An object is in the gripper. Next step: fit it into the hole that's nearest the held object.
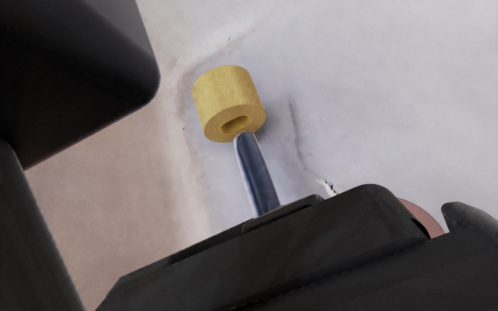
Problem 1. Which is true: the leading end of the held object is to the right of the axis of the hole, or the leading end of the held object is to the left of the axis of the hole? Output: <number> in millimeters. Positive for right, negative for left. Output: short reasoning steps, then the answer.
Leading end at (242, 134), hole at (235, 124)
Gap along the axis ≈ 6.3 mm
Pushed straight in, it lands at (239, 125)
Its miss has a component of 3.5 px right
Scale that way ≈ 1.75 px/mm
Offset = 3.5 / 1.75 = 2.0 mm
Answer: 2.0
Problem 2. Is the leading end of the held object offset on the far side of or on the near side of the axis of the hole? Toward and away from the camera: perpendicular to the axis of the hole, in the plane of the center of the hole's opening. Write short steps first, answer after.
Leading end at (242, 134), hole at (235, 124)
Gap along the axis ≈ 6.3 mm
Pushed straight in, it lands at (239, 125)
Its miss has a component of 2.1 px to the far side
Scale that way ≈ 0.91 px/mm
Offset = 2.1 / 0.91 = 2.3 mm
Answer: far side
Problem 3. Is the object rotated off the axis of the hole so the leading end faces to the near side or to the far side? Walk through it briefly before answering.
If it were straight, the object would be seen about 61° from end-on
It's seen about 50° from end-on
Its rear end leans 61 - 50 = 11° to the near side, so its leading end points to the far side
Answer: far side
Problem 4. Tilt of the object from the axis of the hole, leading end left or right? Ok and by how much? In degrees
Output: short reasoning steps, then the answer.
Leading end at (242, 134)
30 mm back along its center line: (256, 177)
If it were straight, that would be at (259, 181)
The difference has a component of 1.5 px left
At about 1.93 px/mm, that's 1.5 / 1.93 = 0.8 mm
Its rear end leans asin(0.8 / 30) = 2° that way, so its leading end points right
Answer: right, 2 degrees
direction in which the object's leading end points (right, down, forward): [-0.25, -0.76, 0.59]
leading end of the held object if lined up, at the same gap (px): (238, 134)
